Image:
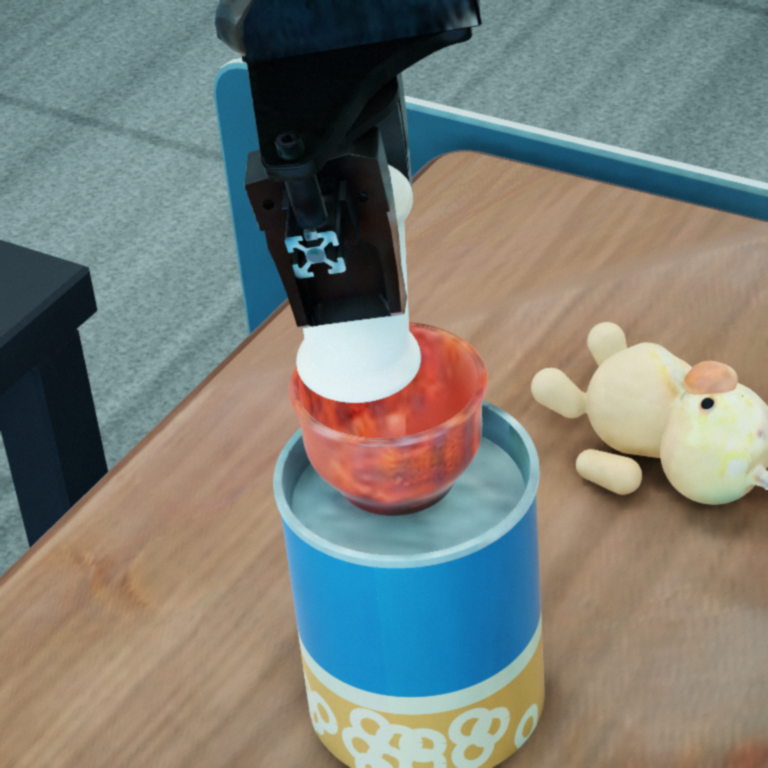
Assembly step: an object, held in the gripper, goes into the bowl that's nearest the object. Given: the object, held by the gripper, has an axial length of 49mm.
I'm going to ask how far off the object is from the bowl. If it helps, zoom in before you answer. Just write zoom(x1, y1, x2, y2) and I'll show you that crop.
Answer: zoom(190, 190, 580, 580)
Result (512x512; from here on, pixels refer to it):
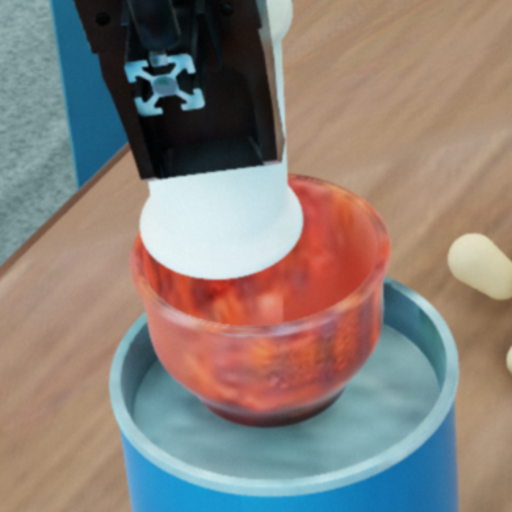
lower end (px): [221, 225]
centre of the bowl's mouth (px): [259, 248]
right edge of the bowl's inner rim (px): [377, 236]
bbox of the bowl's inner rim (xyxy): [141, 177, 377, 323]
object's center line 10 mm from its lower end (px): [218, 183]
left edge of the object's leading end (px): [140, 231]
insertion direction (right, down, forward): [0.08, 0.78, 0.62]
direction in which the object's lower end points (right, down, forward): [0.05, 0.74, 0.67]
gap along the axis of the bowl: 3.0 mm
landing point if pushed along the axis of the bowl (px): [223, 238]
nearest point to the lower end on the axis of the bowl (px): [258, 235]
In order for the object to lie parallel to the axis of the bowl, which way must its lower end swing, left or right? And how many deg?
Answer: 1 degree right
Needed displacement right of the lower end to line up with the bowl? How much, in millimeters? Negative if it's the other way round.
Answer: 6.4
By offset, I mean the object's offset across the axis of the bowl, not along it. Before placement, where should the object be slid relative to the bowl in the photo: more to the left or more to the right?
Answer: It should be slid more to the right.
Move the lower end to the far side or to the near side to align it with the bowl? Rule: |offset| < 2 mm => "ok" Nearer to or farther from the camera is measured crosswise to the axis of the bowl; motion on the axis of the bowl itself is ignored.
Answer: near side
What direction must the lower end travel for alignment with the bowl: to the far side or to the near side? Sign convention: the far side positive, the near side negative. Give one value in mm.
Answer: -4.0
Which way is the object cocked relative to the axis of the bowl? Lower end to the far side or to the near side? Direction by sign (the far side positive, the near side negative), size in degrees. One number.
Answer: 4
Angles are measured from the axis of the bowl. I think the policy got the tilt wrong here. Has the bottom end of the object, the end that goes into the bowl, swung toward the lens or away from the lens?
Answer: away
